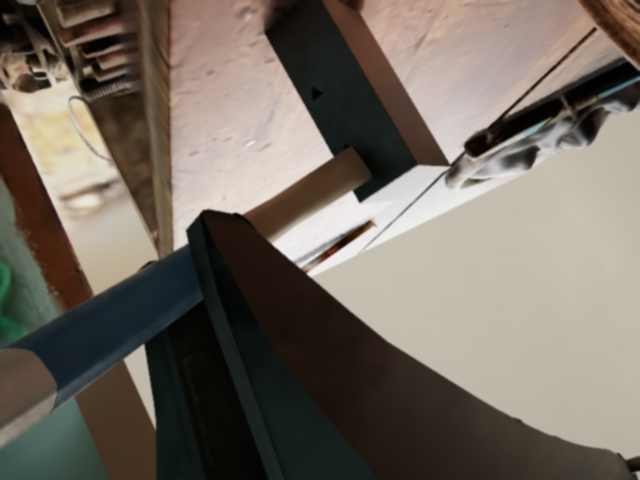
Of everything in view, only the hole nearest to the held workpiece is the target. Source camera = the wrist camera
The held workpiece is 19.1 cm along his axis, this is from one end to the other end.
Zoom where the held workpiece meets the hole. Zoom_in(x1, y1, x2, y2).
zoom_in(290, 100, 420, 230)
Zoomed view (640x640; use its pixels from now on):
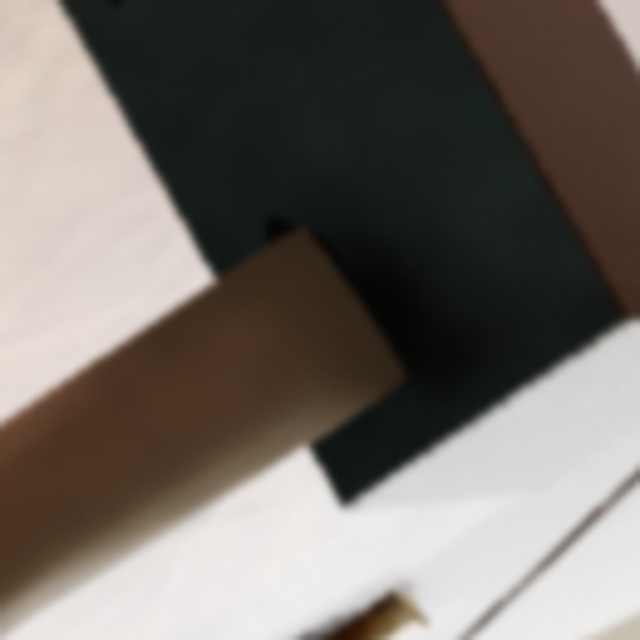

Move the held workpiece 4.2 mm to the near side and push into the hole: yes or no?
No. That move goes the wrong way. Swing the held workpiece's tail end 11 deg toward the top of the picture and 9 deg to the far side, pivoting on its leading end. Move the held workpiece 4.2 mm to the far side. Then slide it straight in.

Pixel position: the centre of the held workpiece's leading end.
[355, 301]

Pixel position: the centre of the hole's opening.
[312, 294]

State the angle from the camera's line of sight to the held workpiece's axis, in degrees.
19 deg

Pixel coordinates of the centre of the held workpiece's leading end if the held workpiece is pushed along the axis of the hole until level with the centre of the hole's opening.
[365, 302]
